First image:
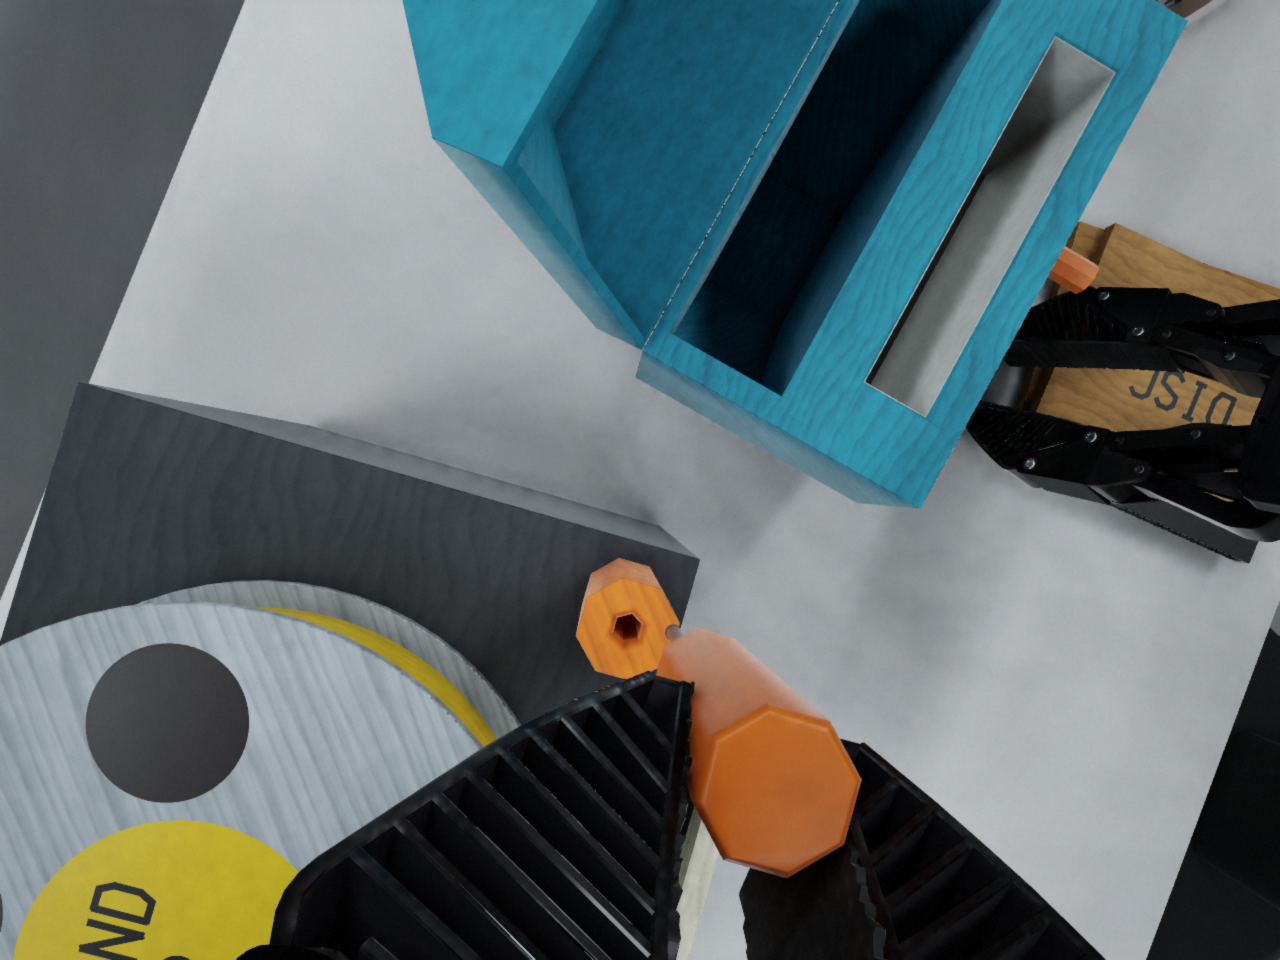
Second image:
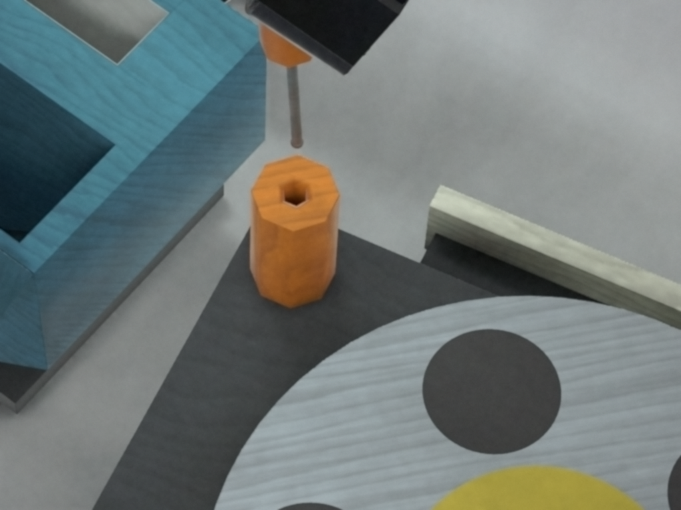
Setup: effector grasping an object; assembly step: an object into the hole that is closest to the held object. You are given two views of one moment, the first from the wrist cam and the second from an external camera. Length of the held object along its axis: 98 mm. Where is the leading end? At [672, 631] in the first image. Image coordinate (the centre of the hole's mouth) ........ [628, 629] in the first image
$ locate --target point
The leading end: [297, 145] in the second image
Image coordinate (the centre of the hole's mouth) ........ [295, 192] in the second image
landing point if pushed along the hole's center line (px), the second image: [296, 161]
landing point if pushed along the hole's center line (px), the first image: [669, 624]
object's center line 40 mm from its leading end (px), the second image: [291, 62]
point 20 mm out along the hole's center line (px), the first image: [630, 649]
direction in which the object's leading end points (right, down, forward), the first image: [-0.05, 0.06, 1.00]
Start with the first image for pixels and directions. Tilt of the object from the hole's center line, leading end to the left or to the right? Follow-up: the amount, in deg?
0°
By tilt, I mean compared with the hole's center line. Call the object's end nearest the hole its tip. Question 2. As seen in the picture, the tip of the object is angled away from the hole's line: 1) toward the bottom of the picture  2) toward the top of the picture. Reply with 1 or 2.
1
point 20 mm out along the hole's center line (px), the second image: [296, 153]
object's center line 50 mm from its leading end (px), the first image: [703, 679]
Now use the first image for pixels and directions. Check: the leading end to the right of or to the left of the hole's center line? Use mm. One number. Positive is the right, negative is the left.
+9
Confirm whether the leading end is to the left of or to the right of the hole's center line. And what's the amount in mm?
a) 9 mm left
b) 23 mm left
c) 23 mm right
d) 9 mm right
d
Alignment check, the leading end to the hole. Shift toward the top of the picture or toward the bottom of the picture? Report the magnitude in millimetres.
down, 1 mm
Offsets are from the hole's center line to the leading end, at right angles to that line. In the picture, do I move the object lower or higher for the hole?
Move it lower in the picture.
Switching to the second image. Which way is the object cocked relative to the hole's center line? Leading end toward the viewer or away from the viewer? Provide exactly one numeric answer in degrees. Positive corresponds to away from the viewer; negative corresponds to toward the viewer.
-1
